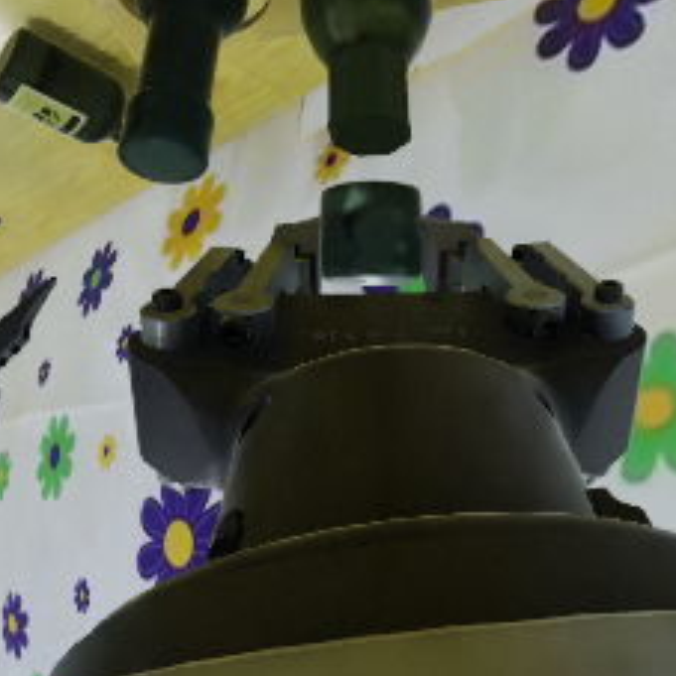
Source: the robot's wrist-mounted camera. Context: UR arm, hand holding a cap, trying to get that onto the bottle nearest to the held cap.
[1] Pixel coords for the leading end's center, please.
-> [370, 190]
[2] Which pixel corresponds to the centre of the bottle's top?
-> [370, 134]
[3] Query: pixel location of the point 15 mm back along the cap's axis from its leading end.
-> [371, 237]
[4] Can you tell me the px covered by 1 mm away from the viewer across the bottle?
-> 1.8
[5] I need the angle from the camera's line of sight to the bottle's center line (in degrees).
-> 56 deg
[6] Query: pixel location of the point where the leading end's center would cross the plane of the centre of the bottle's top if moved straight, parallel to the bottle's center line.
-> [370, 161]
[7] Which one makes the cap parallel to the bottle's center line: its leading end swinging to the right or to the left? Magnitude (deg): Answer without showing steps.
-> 0 deg
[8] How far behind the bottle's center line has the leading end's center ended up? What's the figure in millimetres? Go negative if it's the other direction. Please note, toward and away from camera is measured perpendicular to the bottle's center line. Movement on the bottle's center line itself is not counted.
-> 15.4
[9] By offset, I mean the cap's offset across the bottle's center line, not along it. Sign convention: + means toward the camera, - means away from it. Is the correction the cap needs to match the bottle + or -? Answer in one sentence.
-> The correction is +.
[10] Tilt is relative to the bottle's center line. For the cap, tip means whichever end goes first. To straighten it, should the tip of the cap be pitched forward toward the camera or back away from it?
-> The tip should be pitched back away from the camera.
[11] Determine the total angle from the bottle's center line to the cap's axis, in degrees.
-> 15 deg
